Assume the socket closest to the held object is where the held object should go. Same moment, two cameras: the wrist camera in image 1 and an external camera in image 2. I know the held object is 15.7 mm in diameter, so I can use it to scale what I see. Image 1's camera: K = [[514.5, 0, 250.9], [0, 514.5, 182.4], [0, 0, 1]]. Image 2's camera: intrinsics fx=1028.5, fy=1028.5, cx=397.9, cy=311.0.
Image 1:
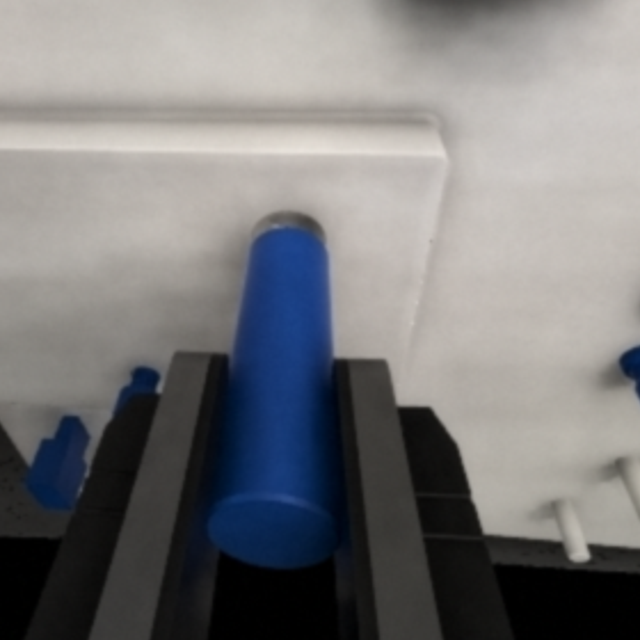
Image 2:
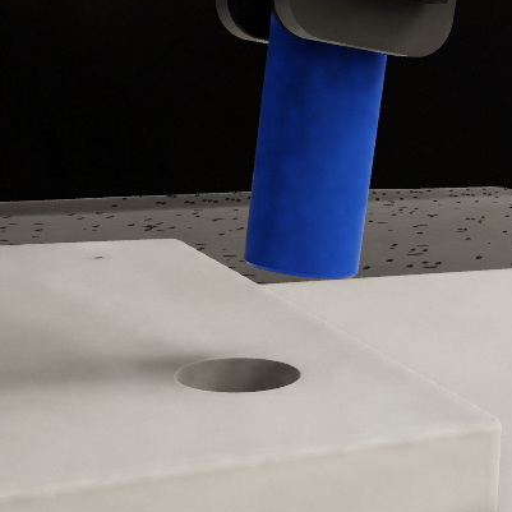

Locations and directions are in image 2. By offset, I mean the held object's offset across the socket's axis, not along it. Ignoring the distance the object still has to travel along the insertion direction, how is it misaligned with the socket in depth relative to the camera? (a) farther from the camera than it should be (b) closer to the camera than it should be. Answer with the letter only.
a

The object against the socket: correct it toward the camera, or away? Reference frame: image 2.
toward the camera

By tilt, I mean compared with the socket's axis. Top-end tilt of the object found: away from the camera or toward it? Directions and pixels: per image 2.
The top end is tilted 2.1° away from the camera.

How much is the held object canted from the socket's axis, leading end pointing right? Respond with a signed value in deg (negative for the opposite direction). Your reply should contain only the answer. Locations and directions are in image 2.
-6.4

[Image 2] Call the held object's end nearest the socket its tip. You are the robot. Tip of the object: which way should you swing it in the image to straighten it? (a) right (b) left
a
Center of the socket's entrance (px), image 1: (288, 240)
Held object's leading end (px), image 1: (288, 258)
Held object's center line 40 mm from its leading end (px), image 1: (276, 458)
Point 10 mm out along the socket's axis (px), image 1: (286, 273)
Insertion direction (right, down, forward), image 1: [0.10, -0.61, 0.79]
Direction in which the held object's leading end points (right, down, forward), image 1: [0.10, -0.51, 0.86]
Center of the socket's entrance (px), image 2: (238, 373)
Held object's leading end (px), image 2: (300, 268)
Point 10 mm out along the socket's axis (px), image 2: (238, 302)
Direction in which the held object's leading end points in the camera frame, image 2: [-0.14, 0.98, 0.17]
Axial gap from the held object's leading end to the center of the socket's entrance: 14.3 mm
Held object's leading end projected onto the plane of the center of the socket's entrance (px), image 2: (299, 368)
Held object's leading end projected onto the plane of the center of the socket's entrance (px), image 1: (291, 211)

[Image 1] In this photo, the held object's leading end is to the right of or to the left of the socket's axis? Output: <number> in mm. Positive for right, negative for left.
0.3

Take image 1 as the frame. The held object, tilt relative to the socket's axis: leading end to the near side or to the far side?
Far side
